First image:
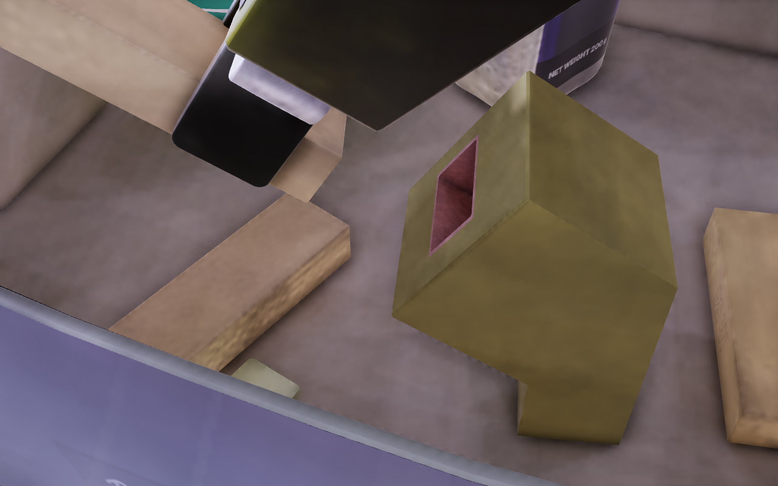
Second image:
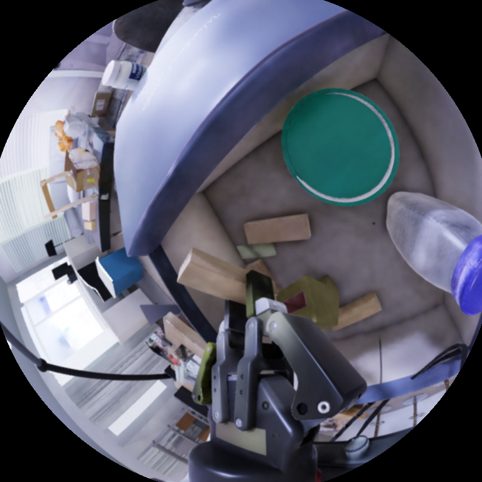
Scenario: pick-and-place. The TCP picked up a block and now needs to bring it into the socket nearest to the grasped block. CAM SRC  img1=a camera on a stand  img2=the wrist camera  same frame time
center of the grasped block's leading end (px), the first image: (329, 146)
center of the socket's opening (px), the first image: (454, 194)
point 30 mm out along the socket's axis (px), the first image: (344, 131)
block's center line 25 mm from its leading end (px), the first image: (226, 91)
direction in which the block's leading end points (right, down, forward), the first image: [0.84, 0.43, 0.34]
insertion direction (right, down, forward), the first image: [0.83, 0.45, 0.34]
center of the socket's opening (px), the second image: (294, 303)
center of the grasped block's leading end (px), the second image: (266, 295)
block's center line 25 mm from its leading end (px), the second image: (243, 287)
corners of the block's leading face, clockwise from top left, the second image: (257, 296), (274, 281), (278, 295), (259, 309)
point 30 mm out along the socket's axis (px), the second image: (271, 296)
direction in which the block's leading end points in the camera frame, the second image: [0.83, 0.41, 0.39]
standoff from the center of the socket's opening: 31.7 mm
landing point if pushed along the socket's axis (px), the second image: (290, 303)
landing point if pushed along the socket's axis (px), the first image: (446, 213)

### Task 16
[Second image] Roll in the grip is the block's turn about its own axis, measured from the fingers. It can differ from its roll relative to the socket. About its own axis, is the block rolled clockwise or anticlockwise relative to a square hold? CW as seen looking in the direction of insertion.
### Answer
anticlockwise

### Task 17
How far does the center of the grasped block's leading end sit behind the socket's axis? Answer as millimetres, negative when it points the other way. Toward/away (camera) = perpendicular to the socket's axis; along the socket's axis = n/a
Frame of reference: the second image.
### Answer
+4.9

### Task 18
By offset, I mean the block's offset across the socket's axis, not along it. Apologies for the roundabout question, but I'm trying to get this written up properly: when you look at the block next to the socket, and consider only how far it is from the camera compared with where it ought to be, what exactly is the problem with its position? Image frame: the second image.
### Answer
It's too far from the camera

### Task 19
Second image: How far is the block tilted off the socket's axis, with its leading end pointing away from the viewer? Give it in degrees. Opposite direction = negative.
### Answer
-1

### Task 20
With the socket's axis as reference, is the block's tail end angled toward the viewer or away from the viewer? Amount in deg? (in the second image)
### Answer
away, 1°

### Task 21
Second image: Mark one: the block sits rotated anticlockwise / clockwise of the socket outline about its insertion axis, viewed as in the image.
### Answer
anticlockwise

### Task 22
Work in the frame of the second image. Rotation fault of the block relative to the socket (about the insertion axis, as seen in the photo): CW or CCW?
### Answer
CCW

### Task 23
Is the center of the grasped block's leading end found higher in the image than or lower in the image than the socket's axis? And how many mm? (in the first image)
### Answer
lower, 4.6 mm
